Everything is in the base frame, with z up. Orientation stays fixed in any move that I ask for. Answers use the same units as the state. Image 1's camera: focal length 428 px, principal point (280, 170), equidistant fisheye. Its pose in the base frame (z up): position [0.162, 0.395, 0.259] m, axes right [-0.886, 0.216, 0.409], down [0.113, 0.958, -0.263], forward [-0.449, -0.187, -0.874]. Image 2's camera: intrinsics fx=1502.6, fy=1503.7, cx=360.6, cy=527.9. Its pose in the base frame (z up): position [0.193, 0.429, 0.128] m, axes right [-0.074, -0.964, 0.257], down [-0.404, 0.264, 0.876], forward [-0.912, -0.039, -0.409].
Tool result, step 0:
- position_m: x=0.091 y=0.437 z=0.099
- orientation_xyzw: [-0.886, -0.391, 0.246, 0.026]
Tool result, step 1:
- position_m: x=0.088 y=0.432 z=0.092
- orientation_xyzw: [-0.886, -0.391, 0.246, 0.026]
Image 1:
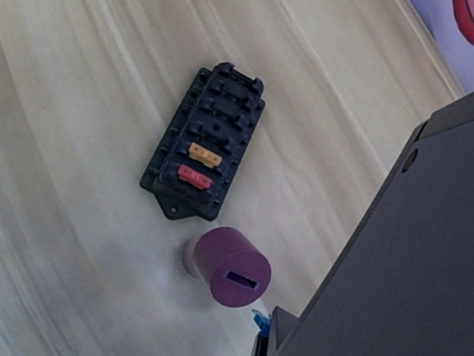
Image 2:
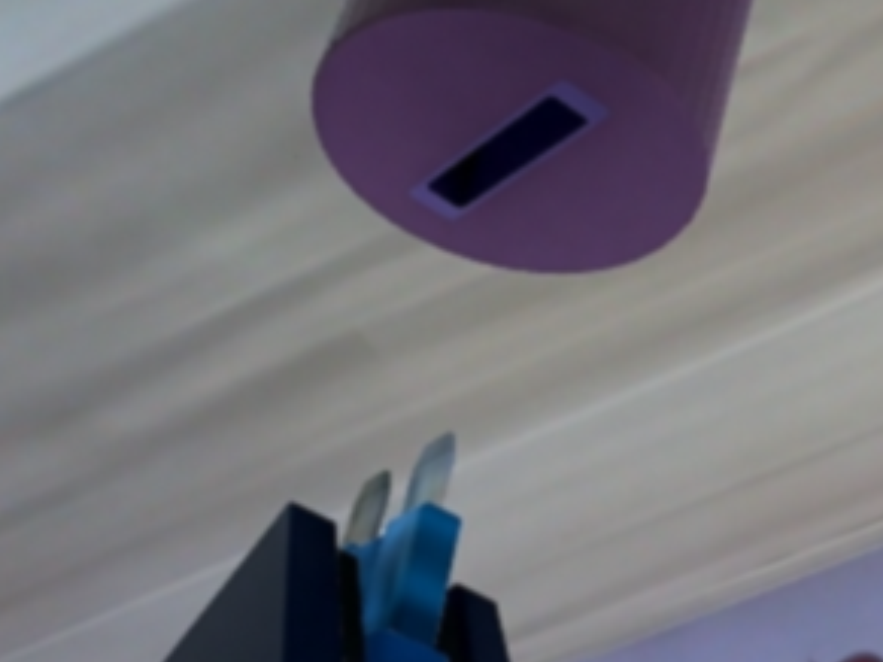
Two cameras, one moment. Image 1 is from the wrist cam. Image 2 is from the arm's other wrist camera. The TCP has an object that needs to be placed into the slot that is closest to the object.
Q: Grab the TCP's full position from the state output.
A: x=0.088 y=0.432 z=0.092
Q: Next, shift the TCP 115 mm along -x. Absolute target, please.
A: x=-0.027 y=0.432 z=0.092
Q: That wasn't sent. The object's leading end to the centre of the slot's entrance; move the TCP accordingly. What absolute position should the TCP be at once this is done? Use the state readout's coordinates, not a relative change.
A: x=0.086 y=0.417 z=0.066
